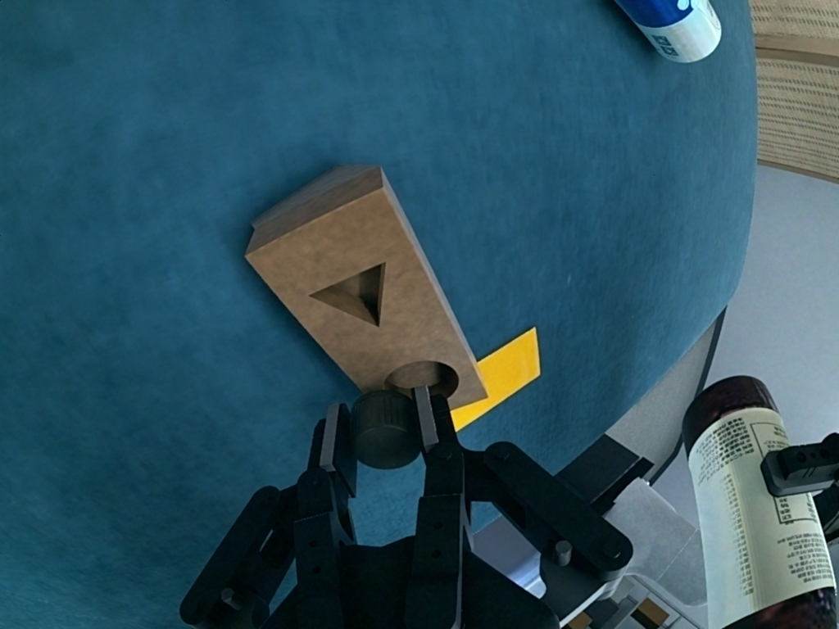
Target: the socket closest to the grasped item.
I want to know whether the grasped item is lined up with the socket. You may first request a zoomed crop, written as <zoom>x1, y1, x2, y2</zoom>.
<zoom>250, 290, 510, 550</zoom>
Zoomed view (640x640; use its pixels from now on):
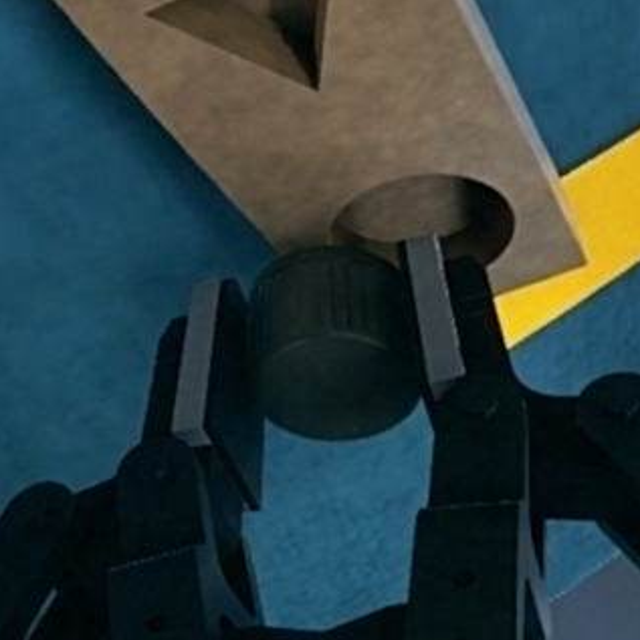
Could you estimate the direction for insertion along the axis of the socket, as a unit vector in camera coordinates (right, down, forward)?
[-0.13, -0.68, 0.72]
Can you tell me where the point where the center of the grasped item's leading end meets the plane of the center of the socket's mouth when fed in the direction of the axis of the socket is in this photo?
[326, 252]
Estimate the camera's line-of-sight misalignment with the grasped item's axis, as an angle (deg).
46.7°
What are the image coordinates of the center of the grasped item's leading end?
[332, 307]
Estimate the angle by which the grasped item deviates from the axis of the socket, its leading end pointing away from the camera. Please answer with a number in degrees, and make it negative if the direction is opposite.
11.1
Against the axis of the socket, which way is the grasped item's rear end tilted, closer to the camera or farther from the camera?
Closer
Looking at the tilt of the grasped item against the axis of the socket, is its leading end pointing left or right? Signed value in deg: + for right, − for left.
1.4
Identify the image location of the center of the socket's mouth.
[422, 236]
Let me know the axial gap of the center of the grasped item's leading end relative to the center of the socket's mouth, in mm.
12 mm
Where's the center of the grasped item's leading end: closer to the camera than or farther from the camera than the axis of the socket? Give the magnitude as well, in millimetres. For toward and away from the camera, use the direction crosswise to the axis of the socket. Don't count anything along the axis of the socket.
Farther, 1 mm
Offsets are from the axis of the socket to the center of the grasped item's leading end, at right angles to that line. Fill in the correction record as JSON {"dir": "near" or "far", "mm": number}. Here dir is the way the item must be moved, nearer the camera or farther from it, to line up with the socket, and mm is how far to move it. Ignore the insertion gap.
{"dir": "near", "mm": 1}
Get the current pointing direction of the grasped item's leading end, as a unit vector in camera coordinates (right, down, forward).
[-0.10, -0.53, 0.84]
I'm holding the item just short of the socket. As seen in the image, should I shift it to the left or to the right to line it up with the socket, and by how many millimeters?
To the right, 18 mm
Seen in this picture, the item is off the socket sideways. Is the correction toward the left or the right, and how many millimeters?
Toward the right, 18 mm
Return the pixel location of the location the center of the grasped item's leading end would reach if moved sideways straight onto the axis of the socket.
[432, 291]
